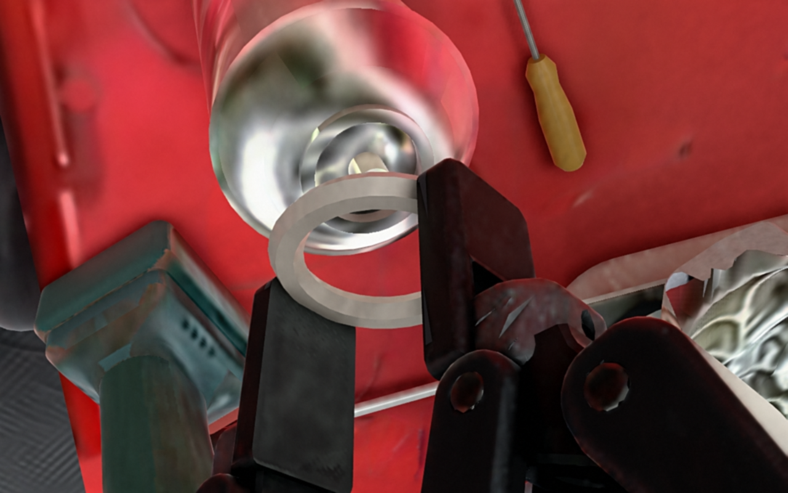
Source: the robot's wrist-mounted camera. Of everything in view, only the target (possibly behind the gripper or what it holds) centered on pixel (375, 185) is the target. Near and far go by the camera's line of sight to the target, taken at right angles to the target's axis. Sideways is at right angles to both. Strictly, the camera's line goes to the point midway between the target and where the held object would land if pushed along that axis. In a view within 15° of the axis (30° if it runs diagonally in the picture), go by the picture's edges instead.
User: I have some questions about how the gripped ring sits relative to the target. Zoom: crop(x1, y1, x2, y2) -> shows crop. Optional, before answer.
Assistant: crop(220, 60, 570, 410)
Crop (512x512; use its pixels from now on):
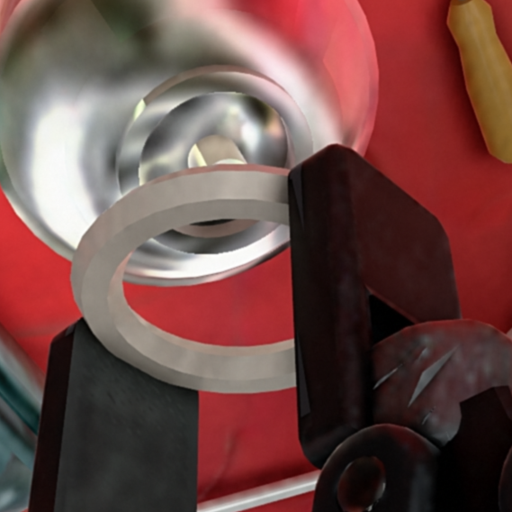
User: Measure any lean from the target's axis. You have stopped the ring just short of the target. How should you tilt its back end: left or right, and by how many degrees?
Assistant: Right, 20°
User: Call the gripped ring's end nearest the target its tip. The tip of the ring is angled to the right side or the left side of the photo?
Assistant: It is angled to the right side.
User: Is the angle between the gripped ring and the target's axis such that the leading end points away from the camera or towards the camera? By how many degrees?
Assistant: 12° towards
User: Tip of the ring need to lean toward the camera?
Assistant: No
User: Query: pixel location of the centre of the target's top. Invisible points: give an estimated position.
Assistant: [227, 184]
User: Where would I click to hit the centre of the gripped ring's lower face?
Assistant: [237, 272]
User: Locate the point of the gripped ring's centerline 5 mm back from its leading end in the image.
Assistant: [237, 303]
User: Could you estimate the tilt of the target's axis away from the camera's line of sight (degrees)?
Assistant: 30
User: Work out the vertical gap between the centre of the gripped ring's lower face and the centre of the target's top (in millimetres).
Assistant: 24
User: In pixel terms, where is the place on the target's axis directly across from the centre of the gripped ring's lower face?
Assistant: [271, 266]
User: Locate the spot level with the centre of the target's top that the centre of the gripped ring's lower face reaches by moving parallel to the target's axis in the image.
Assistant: [197, 189]
